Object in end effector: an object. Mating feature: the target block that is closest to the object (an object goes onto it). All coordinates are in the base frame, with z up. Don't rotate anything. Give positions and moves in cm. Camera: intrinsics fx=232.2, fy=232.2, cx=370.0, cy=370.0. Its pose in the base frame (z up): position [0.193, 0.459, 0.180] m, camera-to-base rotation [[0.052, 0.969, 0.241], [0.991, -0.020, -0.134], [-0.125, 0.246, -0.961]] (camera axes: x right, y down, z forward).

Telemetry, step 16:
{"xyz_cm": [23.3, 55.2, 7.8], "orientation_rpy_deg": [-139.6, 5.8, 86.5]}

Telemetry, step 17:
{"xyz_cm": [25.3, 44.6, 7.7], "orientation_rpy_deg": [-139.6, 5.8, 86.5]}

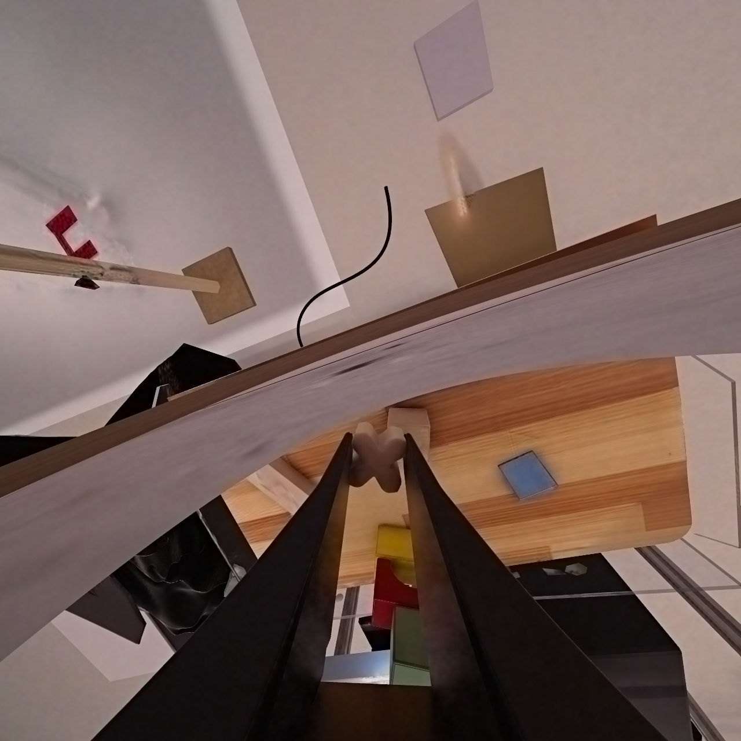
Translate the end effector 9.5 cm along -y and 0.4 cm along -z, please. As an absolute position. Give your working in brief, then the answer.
Now at [25.3, 44.6, 7.7]
Move by [0.0, -9.5, -0.4]
x: 25.3 + 0.0 = 25.3
y: 44.6 - 9.5 = 35.1
z: 7.7 - 0.4 = 7.3
Answer: [25.3, 35.1, 7.3]
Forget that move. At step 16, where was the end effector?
[23.3, 55.2, 7.8]
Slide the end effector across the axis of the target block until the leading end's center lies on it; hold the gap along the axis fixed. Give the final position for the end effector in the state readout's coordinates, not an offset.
[27.3, 46.4, 7.7]
